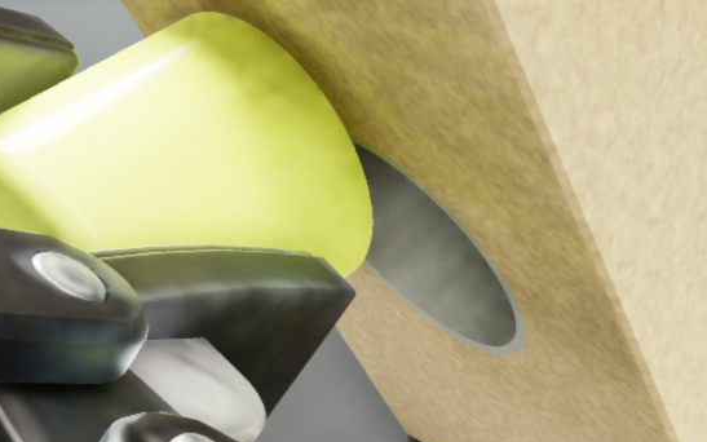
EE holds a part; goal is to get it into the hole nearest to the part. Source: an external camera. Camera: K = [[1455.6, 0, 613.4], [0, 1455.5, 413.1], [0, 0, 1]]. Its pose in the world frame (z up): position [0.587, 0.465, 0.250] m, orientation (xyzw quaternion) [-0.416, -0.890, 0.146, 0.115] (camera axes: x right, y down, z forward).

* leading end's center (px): (267, 150)
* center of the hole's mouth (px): (408, 244)
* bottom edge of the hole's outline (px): (505, 345)
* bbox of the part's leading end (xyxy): [166, 11, 372, 278]
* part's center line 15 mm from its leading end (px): (154, 218)
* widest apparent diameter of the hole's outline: 288 px
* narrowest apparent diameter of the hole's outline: 89 px
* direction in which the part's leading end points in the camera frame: [0.61, -0.55, 0.57]
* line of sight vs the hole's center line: 72°
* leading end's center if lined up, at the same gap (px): (373, 279)
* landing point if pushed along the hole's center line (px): (305, 115)

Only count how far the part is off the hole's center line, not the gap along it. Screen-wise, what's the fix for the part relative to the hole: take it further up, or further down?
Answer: Take it further down on the screen.

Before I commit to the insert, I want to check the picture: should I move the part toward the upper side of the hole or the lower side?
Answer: Move it toward the lower side in the picture.

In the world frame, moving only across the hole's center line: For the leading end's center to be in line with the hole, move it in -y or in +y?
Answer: +y

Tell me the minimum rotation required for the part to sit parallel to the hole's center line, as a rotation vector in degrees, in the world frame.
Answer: [0, 16, 2]

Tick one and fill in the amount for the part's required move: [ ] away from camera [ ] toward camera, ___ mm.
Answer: Away from camera, 5.4 mm

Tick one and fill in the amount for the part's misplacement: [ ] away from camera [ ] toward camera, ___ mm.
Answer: Toward camera, 5.4 mm

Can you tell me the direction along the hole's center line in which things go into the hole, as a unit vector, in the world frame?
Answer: [-1.00, 0.00, 0.00]

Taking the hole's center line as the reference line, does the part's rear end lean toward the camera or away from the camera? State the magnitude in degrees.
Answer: 14° toward

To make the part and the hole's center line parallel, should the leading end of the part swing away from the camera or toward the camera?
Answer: toward

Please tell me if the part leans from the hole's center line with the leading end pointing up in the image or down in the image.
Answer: down
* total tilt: 17°
